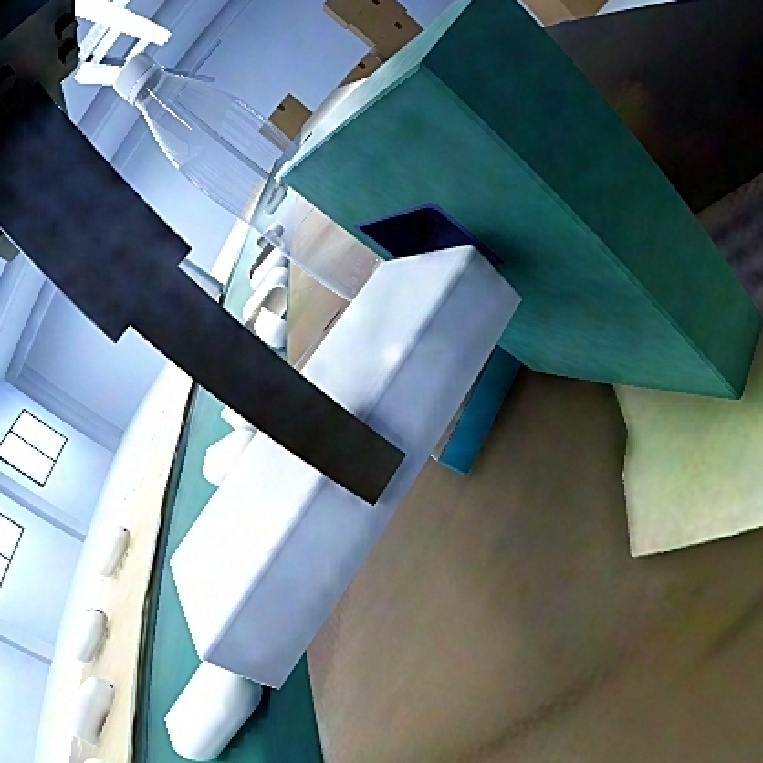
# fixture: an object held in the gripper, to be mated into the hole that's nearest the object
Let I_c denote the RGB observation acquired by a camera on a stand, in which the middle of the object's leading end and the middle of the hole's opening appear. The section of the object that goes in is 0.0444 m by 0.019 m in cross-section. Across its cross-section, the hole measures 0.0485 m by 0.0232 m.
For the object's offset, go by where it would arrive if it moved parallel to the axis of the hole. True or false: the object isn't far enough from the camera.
True
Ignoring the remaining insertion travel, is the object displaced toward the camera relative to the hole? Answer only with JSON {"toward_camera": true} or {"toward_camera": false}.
{"toward_camera": true}
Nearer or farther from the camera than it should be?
nearer
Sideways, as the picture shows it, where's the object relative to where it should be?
Too far right
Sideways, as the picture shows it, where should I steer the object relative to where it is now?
Further left
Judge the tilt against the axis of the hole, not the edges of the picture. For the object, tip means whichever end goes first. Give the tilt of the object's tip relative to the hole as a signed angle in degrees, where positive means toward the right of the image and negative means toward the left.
+5°
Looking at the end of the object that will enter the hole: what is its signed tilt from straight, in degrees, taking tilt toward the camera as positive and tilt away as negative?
-7°
